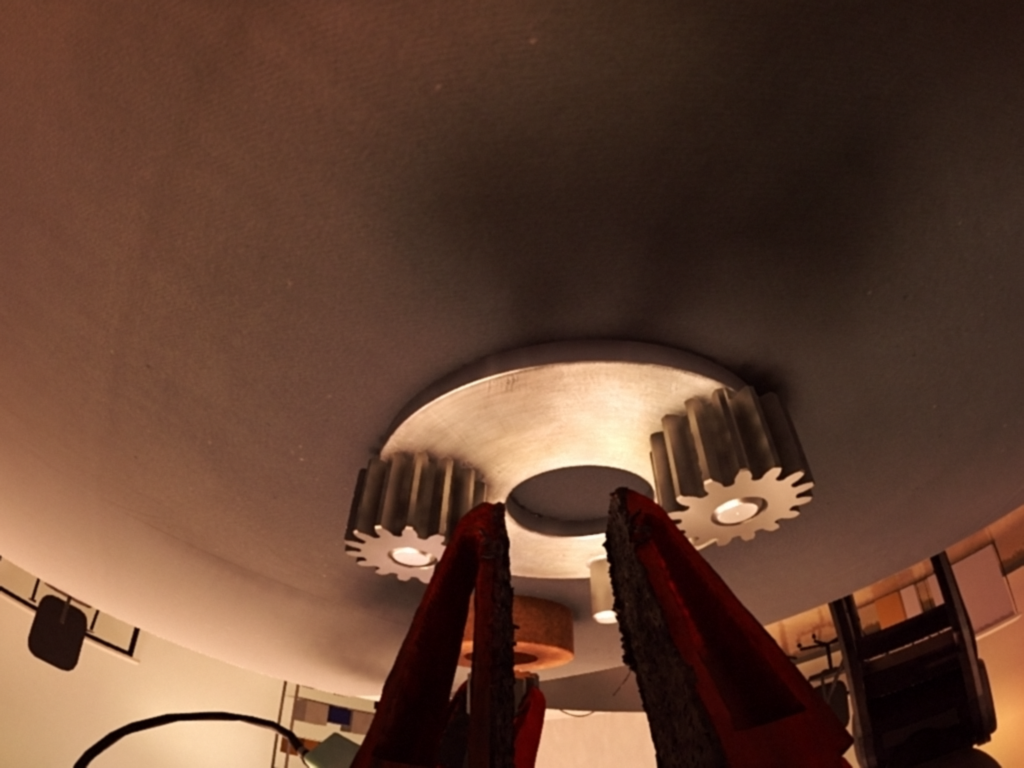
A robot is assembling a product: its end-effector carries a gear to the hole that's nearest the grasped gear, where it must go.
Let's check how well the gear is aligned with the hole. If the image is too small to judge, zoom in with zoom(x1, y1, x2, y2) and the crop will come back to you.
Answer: zoom(450, 600, 580, 730)
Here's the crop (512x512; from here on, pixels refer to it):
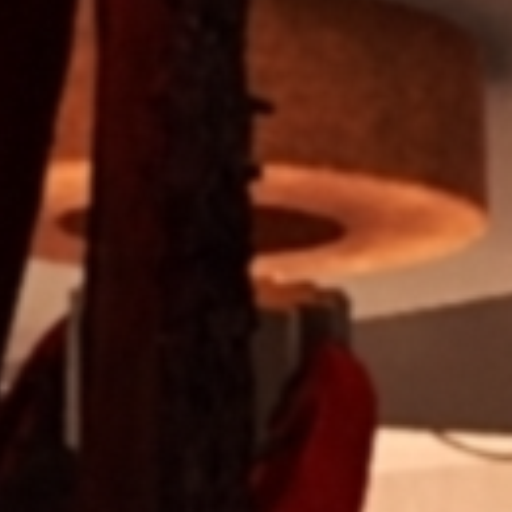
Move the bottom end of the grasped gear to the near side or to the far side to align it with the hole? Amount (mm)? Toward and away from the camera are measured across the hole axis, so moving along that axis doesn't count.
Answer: Unclear from this view: probably between 11.0 mm to the near side and 2.0 mm to the far side. A closer look or another angle would help.
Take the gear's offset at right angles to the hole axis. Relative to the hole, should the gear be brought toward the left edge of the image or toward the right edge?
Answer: It should be brought toward the left edge.
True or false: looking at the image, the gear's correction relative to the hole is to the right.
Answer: False
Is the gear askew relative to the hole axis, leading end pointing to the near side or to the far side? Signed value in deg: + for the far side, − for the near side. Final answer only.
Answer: -18
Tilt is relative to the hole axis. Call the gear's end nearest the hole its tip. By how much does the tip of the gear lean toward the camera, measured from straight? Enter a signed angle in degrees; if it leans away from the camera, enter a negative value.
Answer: 18°
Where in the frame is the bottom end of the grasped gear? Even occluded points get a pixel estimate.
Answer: (210, 291)
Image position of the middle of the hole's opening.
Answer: (200, 230)
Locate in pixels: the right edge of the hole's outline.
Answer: (348, 233)
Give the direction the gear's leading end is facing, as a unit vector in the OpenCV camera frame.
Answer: [0.02, -0.91, 0.42]
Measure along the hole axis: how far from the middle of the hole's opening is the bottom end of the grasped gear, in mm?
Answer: 9.6 mm
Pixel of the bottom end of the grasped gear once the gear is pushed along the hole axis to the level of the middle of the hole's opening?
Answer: (212, 232)
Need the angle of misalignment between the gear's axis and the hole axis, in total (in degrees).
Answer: 18°
